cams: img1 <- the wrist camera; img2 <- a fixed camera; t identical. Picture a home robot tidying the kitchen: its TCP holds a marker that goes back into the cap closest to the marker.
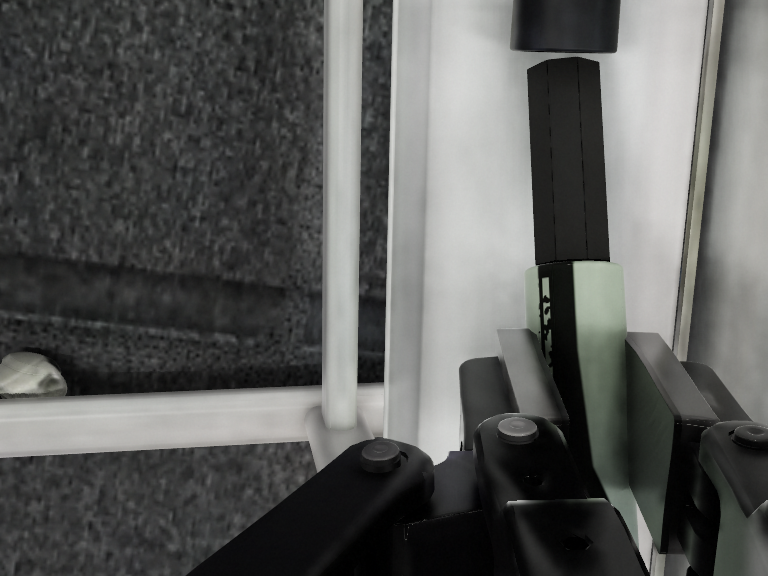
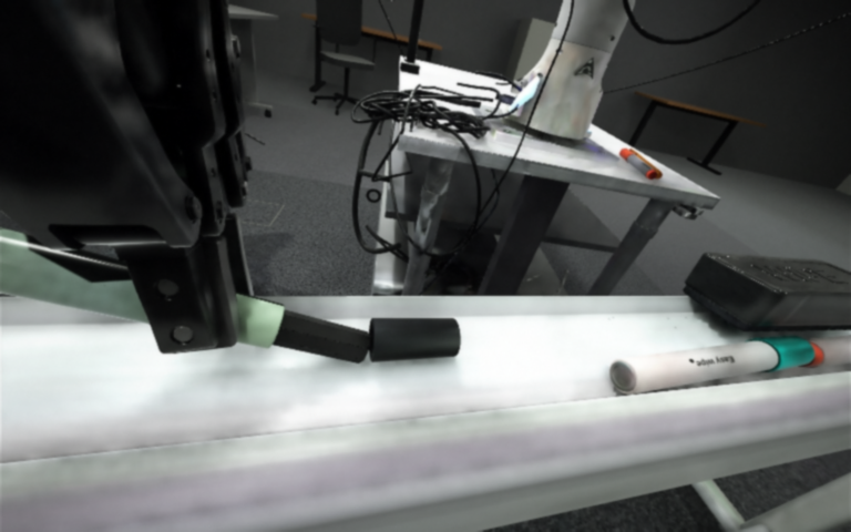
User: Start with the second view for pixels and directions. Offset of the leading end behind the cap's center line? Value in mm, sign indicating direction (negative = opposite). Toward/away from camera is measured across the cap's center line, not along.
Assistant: 1.3
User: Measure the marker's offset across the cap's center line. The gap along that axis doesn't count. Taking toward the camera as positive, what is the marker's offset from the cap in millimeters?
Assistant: -1.3 mm
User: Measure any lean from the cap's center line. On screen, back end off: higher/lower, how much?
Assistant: Higher, 15°
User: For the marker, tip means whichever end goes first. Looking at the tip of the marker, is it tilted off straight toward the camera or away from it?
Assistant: Away
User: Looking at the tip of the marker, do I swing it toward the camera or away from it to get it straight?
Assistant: Toward
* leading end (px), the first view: (563, 70)
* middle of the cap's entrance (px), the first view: (562, 52)
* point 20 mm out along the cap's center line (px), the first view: (554, 164)
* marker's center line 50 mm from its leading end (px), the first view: (576, 343)
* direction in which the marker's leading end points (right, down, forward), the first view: [-0.02, -0.99, 0.13]
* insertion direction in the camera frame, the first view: [0.03, -0.97, -0.24]
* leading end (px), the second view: (363, 347)
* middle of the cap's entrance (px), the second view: (371, 339)
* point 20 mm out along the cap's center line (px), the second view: (323, 341)
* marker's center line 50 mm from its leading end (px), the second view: (239, 317)
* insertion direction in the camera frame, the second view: [0.96, 0.03, 0.28]
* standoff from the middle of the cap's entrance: 3.3 mm
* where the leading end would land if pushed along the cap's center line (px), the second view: (370, 347)
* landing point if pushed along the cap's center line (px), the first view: (564, 52)
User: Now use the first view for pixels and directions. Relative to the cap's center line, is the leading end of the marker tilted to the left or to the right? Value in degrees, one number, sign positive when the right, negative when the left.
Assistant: -7
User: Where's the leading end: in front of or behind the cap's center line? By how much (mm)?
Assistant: behind, 3.3 mm
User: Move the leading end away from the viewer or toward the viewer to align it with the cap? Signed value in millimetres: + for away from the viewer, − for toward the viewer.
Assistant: -3.3
